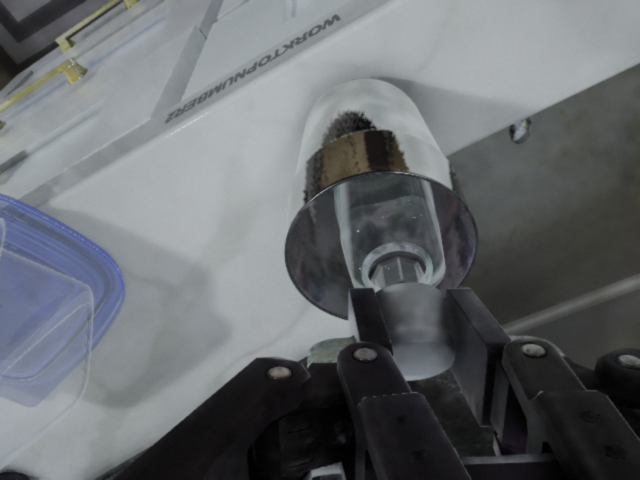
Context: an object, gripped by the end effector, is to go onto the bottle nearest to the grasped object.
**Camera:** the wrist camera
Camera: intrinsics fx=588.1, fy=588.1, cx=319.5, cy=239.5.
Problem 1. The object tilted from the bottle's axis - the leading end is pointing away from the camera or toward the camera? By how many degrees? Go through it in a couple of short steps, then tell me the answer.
If it were straight, the object would be seen about 44° from end-on
It's seen about 58° from end-on
Its rear end leans 58 - 44 = 14° away from the camera, so its leading end points toward the camera
Answer: toward, 14°
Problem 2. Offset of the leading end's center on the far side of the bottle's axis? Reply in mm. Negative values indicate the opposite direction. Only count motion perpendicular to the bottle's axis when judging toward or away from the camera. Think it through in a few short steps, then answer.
Leading end at (404, 304), bottle at (401, 299)
Gap along the axis ≈ 14.8 mm
Pushed straight on, it lands at (398, 271)
Its miss has a component of 28.1 px toward the camera
Scale that way ≈ 2.33 px/mm
Offset = 28.1 / 2.33 = 12.1 mm
Answer: -12.1
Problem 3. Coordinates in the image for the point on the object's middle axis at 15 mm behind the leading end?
(411, 350)
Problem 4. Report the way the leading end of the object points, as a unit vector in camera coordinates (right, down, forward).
[-0.05, -0.78, 0.63]
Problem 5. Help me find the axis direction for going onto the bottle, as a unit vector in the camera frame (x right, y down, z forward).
[-0.01, -0.61, 0.79]
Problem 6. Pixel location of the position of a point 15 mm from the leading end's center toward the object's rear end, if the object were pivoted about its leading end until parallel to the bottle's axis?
(411, 342)
